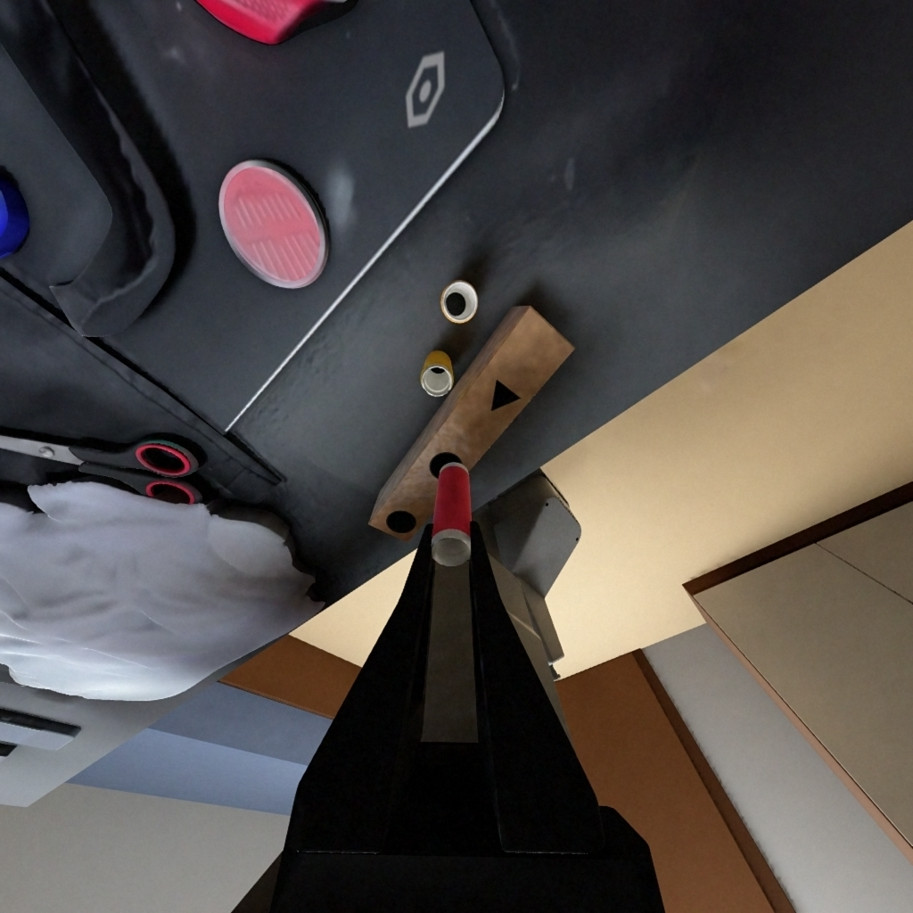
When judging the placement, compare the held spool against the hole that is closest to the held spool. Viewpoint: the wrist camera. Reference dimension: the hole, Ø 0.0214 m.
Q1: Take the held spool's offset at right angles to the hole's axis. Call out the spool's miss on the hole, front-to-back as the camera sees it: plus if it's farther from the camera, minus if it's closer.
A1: -12.8 mm
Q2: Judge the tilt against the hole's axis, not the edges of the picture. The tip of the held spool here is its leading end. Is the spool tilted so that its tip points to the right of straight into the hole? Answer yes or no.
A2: yes
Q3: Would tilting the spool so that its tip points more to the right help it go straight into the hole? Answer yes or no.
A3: no
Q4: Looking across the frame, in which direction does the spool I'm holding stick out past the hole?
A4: To the right.
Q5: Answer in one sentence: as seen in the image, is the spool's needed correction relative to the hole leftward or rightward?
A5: Its needed correction is leftward.
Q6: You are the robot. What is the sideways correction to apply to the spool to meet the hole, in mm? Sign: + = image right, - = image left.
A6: -4.9 mm
